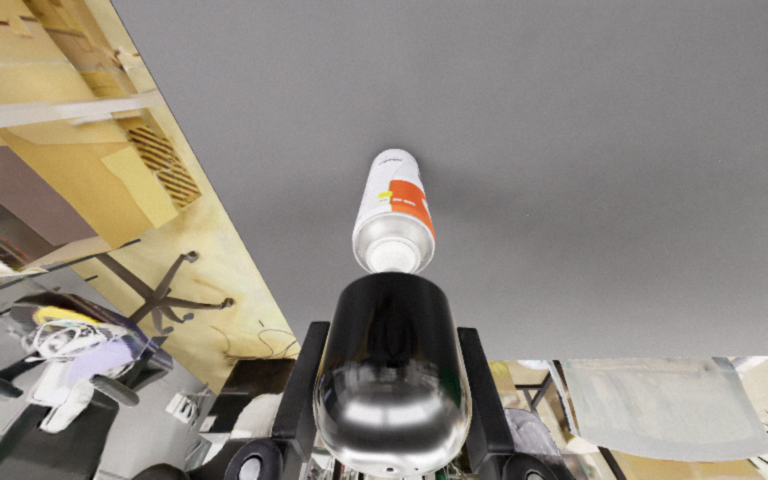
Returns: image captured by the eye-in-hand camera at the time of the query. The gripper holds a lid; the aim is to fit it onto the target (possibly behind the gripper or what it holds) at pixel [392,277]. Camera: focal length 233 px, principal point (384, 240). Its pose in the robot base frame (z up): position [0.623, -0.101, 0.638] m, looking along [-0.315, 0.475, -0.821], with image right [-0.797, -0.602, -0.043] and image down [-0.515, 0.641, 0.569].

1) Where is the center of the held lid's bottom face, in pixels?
(392, 313)
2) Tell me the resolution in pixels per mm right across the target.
1.9
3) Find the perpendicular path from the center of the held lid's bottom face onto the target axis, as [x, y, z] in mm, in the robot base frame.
[2.0, -2.1, 0.0]
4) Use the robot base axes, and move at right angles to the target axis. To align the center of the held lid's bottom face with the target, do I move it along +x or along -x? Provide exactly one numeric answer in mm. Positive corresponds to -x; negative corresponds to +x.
-2
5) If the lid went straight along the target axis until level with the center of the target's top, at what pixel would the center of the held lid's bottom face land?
(393, 281)
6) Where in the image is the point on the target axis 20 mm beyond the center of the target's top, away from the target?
(392, 307)
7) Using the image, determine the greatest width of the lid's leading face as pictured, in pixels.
115
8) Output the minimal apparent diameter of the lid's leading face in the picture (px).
74
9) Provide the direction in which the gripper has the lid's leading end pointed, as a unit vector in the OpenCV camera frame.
[0.05, -0.57, 0.82]
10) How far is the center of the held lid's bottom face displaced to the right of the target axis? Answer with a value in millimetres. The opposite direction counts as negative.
0
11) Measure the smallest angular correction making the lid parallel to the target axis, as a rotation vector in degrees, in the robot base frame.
[0, 0, 0]
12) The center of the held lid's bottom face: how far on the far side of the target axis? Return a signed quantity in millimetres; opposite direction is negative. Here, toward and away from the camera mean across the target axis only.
3
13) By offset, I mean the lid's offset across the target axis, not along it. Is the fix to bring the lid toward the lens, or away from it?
Toward the lens, 3 mm.
